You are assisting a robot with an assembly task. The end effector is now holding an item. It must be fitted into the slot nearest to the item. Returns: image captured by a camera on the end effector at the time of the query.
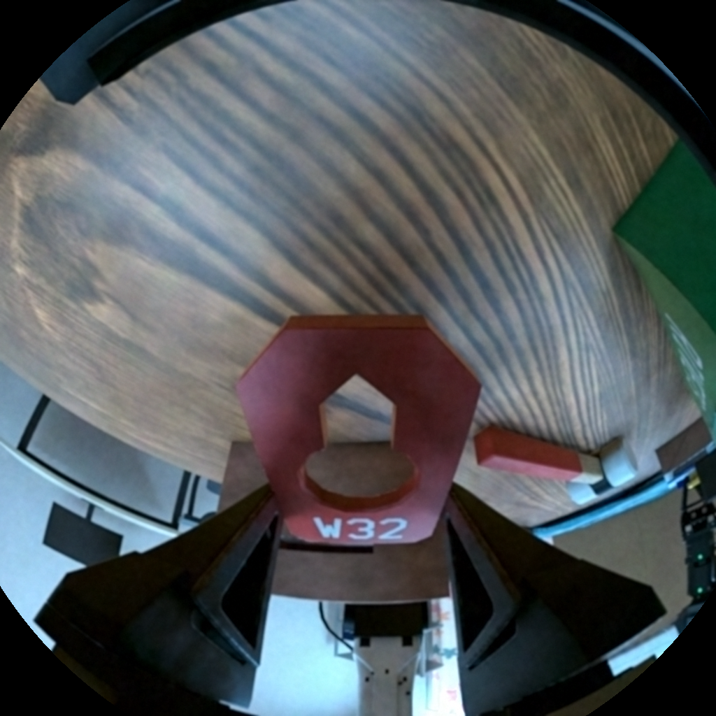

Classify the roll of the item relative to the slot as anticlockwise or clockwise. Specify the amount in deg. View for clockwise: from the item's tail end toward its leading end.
0°
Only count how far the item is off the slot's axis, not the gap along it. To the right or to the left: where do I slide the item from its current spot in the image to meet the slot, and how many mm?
To the left, 25 mm
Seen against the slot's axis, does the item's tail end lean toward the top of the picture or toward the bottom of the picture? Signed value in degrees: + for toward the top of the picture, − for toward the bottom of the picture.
17
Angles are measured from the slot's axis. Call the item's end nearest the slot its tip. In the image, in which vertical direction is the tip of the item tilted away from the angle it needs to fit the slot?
Down
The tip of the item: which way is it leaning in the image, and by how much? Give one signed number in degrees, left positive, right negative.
4°
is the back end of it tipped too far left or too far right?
right
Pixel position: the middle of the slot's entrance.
(318, 545)
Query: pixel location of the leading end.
(361, 536)
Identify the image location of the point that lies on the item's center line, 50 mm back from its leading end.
(359, 464)
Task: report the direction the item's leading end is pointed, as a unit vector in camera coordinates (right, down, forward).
[0.02, 0.86, 0.51]
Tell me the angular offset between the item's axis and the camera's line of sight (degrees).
25°
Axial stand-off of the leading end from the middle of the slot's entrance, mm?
Can't tell exactly when looking along the axis: about 20 to 38 mm. A look from the side would help.
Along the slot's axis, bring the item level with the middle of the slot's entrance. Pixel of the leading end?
(366, 544)
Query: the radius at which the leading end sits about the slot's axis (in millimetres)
25 mm
